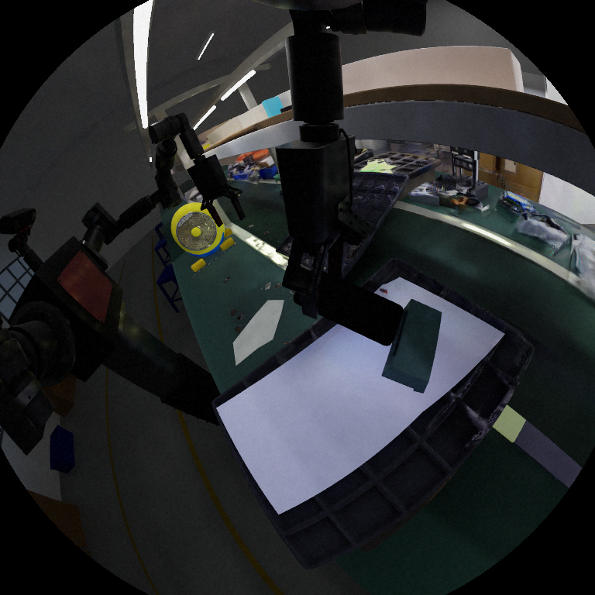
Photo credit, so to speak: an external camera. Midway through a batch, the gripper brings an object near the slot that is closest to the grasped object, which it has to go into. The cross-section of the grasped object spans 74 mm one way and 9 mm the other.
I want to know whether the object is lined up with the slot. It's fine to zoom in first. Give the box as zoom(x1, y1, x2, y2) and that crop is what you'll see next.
zoom(290, 240, 440, 390)
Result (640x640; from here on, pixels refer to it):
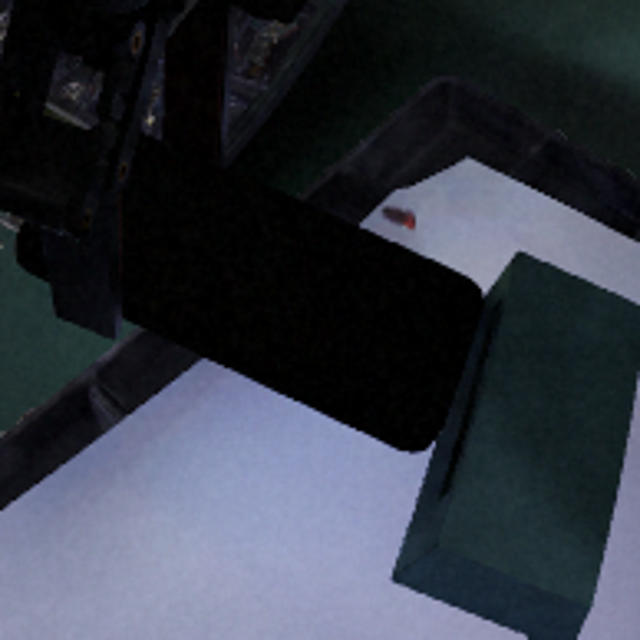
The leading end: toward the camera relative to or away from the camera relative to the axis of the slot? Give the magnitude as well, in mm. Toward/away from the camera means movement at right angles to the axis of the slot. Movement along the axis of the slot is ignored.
Hard to tell from this view: probably between 2.0 mm away and 23.0 mm away. I'd look again from closer, or from another side.
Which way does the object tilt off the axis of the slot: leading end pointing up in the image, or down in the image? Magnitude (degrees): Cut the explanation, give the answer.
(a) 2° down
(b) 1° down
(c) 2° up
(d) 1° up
a
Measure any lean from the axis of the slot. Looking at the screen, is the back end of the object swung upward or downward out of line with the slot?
upward
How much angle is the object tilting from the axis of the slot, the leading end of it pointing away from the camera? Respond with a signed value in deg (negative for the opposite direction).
-4
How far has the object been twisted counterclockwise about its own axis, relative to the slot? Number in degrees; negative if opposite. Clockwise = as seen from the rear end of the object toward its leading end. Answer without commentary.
7
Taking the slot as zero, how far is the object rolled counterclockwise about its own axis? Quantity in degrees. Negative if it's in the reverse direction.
7
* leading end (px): [462, 369]
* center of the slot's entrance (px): [472, 395]
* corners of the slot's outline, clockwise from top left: [502, 296], [448, 492], [437, 502], [491, 309]
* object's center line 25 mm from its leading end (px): [396, 338]
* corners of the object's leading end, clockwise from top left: [488, 294], [441, 438], [431, 451], [480, 309]
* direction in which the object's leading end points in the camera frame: [0.86, 0.40, -0.32]
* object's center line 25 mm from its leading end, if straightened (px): [396, 341]
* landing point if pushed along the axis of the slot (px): [473, 374]
